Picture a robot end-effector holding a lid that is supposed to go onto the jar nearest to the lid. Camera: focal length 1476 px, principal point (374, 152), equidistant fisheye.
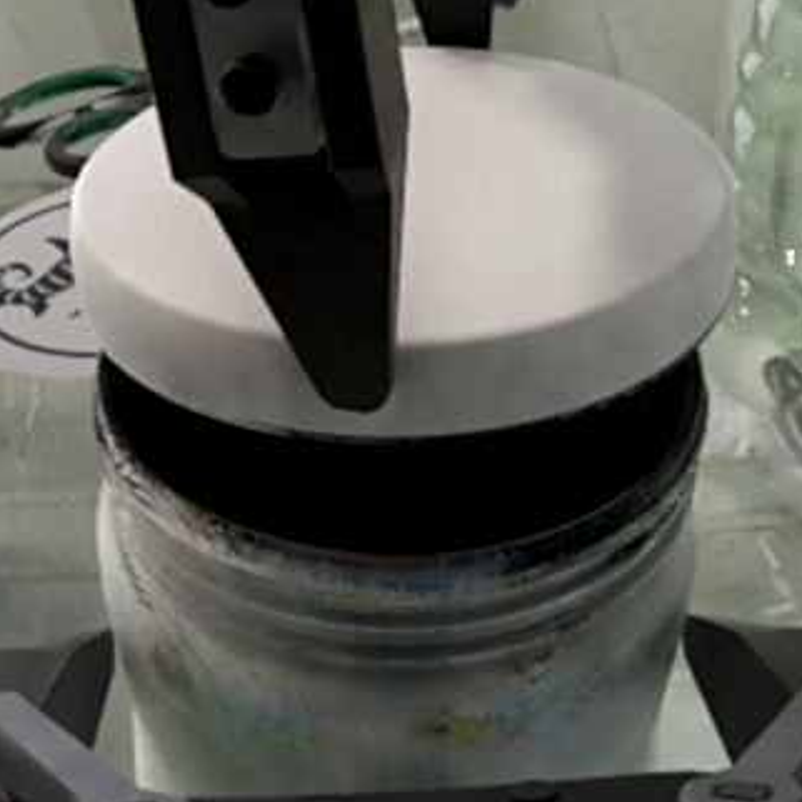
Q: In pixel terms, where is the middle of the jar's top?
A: (400, 349)
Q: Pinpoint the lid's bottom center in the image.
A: (404, 249)
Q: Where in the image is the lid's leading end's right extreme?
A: (727, 241)
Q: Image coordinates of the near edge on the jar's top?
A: (397, 564)
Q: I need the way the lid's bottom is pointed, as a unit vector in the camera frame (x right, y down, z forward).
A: [0.03, 0.90, 0.43]
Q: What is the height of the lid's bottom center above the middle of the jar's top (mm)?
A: 16 mm
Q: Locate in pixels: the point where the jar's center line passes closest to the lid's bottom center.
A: (400, 251)
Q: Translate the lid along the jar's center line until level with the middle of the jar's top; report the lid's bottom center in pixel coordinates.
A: (403, 347)
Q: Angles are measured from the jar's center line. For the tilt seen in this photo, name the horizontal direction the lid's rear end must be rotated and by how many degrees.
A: Right, 2°
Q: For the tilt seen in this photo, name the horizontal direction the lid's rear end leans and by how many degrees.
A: Left, 2°
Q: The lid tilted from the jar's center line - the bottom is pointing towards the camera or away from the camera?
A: towards
